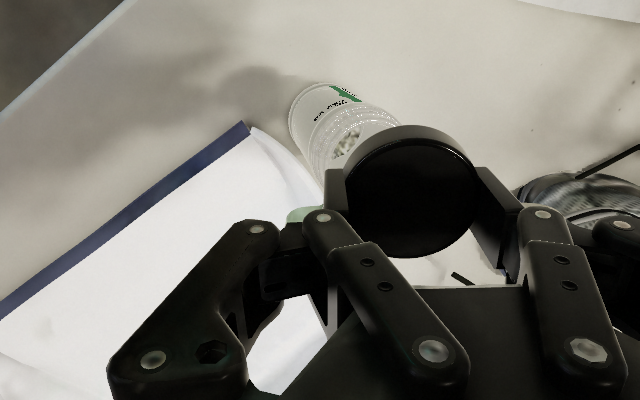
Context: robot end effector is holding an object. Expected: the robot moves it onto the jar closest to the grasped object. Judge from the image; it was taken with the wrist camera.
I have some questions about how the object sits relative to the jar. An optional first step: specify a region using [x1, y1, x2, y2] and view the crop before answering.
[300, 50, 510, 260]
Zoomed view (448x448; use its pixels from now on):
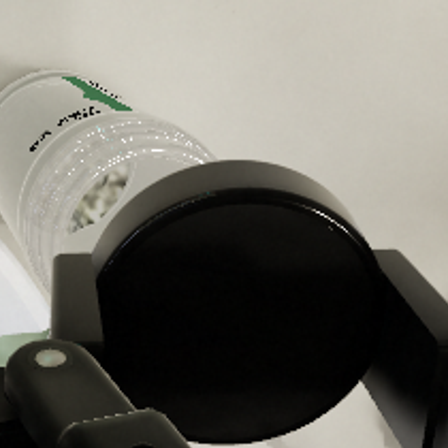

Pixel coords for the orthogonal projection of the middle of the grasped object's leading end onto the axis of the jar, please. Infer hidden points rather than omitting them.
[205, 299]

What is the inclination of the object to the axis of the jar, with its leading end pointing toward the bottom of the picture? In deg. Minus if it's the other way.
-8

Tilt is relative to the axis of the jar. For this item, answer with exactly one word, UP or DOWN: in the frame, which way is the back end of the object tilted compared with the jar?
DOWN

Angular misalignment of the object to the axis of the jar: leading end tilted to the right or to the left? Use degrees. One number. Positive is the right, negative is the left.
13

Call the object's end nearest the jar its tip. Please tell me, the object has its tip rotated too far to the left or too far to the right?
Too far to the right.

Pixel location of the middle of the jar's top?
[151, 246]

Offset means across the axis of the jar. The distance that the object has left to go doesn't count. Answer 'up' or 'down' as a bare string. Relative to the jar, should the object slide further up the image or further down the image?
down

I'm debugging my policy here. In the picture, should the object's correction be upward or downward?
Downward

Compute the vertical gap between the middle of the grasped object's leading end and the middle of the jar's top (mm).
31.7

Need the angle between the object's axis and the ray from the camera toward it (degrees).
30

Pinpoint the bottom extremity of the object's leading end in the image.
[212, 406]

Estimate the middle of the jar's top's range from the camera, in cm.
19.6 cm

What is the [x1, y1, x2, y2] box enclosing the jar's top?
[50, 144, 248, 341]

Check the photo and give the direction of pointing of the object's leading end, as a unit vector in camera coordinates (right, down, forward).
[0.03, -0.51, 0.86]

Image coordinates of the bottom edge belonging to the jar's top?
[146, 341]

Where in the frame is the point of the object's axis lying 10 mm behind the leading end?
[232, 320]

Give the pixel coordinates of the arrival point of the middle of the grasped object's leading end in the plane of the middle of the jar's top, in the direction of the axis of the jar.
[167, 240]
